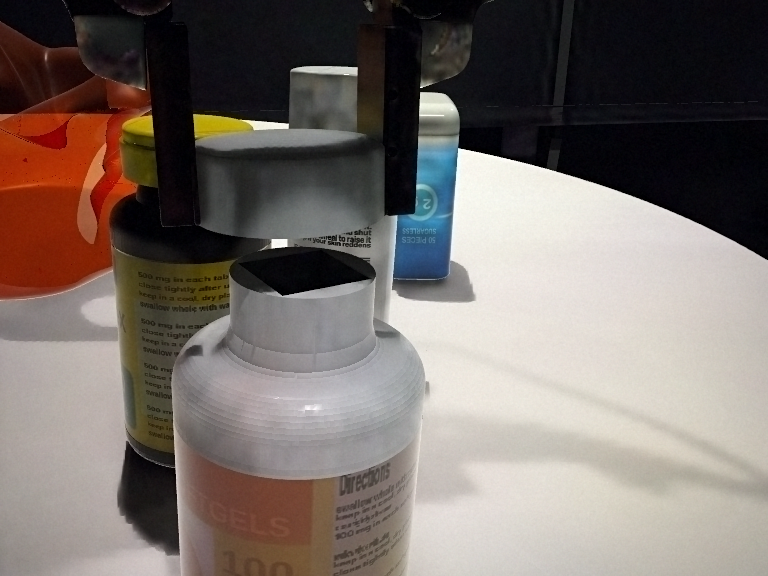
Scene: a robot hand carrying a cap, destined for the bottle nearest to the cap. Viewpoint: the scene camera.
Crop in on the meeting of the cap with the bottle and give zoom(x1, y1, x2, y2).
zoom(180, 100, 480, 400)
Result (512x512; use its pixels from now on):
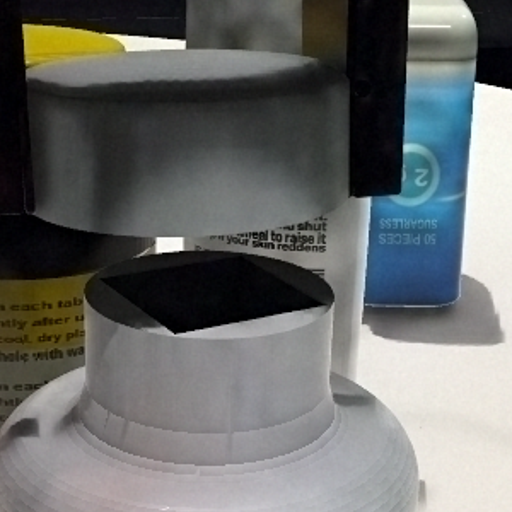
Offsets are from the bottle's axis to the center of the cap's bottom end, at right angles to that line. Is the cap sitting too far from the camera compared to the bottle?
Yes
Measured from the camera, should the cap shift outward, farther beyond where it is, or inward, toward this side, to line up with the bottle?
Inward
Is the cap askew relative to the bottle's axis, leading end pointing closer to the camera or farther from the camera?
Closer
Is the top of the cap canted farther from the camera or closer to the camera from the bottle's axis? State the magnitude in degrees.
Farther, 2°
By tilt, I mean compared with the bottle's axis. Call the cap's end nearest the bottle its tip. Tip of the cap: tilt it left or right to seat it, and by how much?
Left by 3°
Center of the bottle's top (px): [210, 290]
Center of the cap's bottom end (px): [188, 191]
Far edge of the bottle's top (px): [210, 250]
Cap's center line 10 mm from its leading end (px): [185, 109]
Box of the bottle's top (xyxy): [83, 250, 333, 338]
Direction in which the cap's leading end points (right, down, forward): [0.00, 0.94, 0.34]
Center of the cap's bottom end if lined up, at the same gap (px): [212, 196]
